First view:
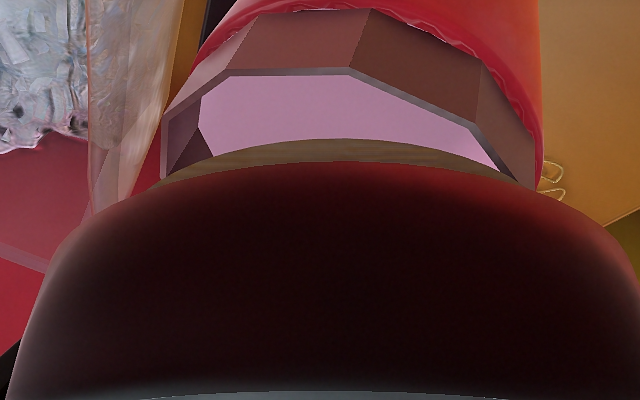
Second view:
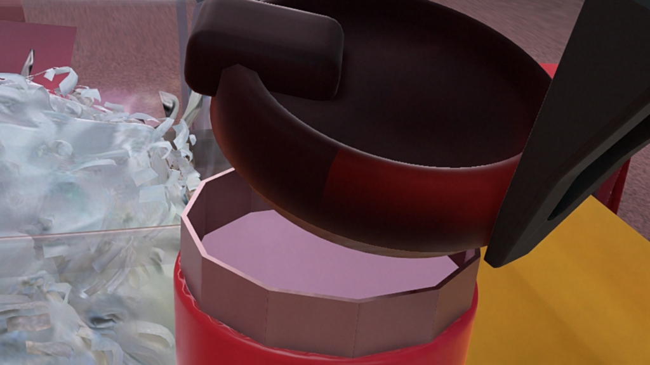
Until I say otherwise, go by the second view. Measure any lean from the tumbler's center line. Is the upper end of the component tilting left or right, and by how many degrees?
Right, 8 degrees
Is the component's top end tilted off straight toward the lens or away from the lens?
Toward the lens, 12 degrees.
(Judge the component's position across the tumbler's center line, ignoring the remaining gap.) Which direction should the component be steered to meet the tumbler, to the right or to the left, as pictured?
It should be steered to the left.
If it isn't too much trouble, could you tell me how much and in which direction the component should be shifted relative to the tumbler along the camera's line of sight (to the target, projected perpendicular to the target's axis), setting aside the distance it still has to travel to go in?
2.4 mm toward the camera
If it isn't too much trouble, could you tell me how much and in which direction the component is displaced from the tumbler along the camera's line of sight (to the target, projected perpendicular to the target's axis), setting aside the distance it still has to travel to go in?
2.4 mm away from the camera
